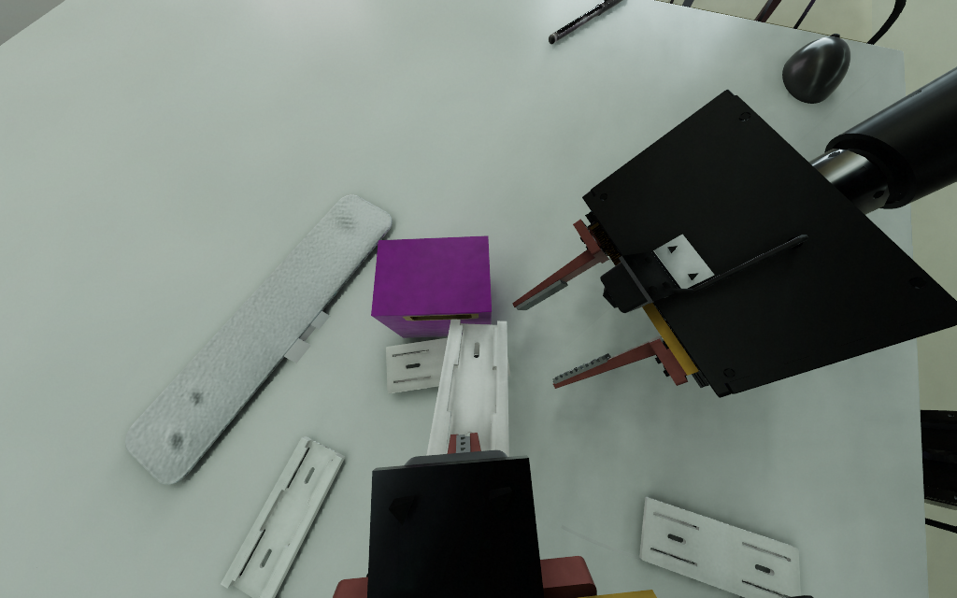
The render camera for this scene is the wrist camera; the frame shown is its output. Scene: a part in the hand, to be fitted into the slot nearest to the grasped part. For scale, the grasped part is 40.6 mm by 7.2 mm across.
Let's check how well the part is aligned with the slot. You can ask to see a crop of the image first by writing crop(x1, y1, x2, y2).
crop(360, 260, 610, 510)
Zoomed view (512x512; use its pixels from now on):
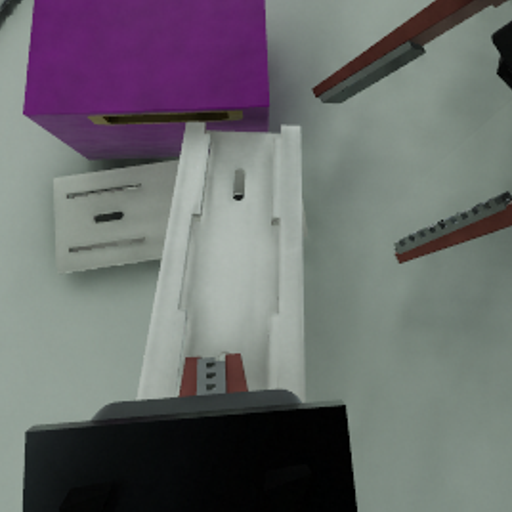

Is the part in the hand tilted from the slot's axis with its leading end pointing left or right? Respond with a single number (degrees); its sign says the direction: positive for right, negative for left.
7

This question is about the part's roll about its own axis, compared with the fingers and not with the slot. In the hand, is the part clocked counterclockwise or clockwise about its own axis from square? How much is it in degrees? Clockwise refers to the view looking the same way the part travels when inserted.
0°

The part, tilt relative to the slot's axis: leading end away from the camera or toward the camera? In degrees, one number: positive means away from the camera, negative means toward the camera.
28

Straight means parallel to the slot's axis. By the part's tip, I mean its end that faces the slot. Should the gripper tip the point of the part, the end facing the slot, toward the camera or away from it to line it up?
Toward the camera
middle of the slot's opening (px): (166, 118)
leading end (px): (243, 129)
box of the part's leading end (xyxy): [186, 121, 300, 137]
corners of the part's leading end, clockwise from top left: (186, 121), (300, 125), (299, 137), (187, 133)
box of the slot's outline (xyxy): [103, 112, 228, 123]
